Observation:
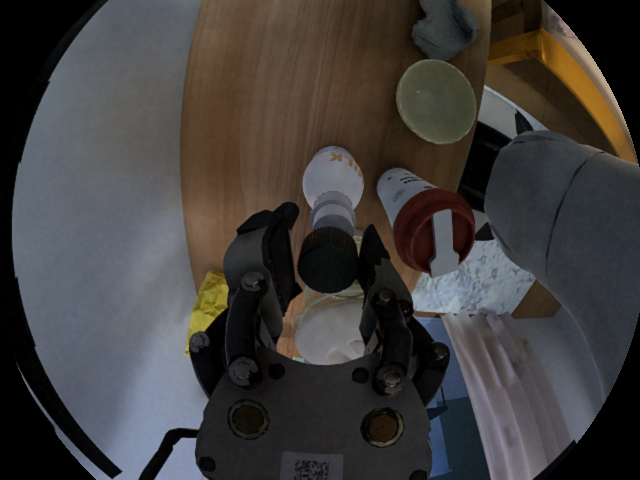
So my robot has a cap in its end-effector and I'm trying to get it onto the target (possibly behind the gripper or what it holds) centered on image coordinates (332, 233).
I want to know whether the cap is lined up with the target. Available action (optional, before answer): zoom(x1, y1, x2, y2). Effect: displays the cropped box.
zoom(300, 180, 400, 280)
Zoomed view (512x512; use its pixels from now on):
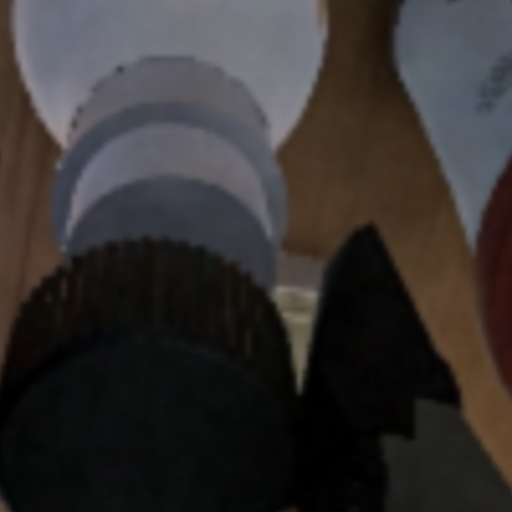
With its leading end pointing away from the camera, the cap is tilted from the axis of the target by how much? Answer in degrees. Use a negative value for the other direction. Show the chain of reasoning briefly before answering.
If it were straight, the cap would be seen about 32° from end-on
It's seen about 32° from end-on
Its back end leans 32 - 32 = 0°
=> 0
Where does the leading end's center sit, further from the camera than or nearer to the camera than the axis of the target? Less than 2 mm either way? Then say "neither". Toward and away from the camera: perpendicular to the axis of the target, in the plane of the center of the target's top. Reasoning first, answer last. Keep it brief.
Leading end at [149, 364], target at [168, 275]
Gap along the axis ≈ 15.8 mm
Pushed straight on, it lands at [152, 296]
Its miss has a component of 21.3 px further from the camera
Scale that way ≈ 7.29 px/mm
Offset = 21.3 / 7.29 = 2.9 mm
=> Further
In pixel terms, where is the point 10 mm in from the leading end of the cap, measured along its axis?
[147, 416]
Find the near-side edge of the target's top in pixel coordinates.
[171, 174]
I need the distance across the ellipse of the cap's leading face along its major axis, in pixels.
284
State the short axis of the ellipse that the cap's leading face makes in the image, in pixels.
241
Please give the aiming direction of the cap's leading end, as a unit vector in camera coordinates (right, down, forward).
[0.05, -0.48, 0.87]
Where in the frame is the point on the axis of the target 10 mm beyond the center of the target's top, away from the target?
[168, 316]
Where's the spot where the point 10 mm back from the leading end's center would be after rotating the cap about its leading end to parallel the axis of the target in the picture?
[147, 416]
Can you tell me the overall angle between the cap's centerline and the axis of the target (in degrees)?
0
